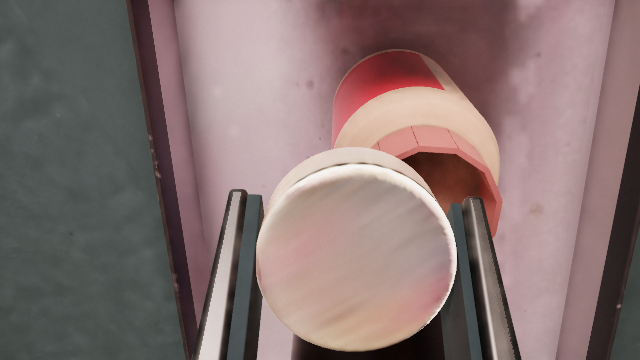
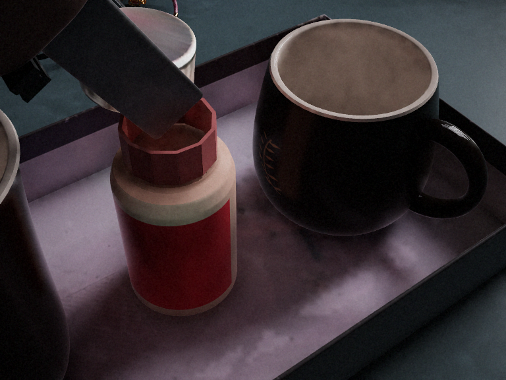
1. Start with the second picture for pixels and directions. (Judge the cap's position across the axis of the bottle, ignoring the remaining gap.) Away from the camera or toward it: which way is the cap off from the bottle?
away
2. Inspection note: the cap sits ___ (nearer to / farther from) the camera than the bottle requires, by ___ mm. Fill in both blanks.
Farther from, 17 mm
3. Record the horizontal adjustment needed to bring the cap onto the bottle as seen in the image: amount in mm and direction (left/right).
9 mm right
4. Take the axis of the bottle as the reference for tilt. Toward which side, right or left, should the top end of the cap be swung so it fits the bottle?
left
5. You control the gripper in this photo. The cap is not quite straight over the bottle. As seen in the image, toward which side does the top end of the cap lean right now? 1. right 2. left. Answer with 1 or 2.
1
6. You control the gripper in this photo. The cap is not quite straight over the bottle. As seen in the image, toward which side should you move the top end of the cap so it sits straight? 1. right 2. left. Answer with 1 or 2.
2
